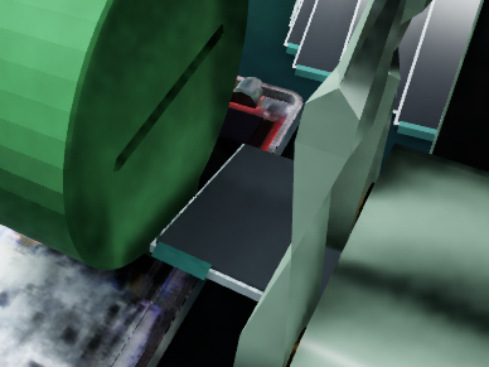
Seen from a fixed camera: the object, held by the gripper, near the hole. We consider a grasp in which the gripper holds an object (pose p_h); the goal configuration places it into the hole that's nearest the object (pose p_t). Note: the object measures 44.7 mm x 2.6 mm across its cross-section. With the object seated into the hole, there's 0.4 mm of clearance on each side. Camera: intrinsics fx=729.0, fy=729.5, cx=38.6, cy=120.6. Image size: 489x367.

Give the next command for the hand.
Roll the object 14° anticlockwise, as seen from its back end. Move the object 17.4 mm toward the top of the picture and 16.1 mm nearer to the camera. Then push it straight in.
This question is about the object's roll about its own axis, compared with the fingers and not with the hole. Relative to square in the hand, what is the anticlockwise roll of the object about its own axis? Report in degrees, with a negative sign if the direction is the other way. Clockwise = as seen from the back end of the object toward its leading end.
-15
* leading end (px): (197, 193)
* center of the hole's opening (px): (172, 93)
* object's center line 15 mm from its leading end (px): (266, 220)
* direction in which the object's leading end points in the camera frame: [-0.80, -0.30, 0.51]
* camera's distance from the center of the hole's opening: 14.4 cm
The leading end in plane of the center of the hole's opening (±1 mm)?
no
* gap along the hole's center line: 5.9 mm
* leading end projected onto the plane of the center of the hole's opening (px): (171, 183)
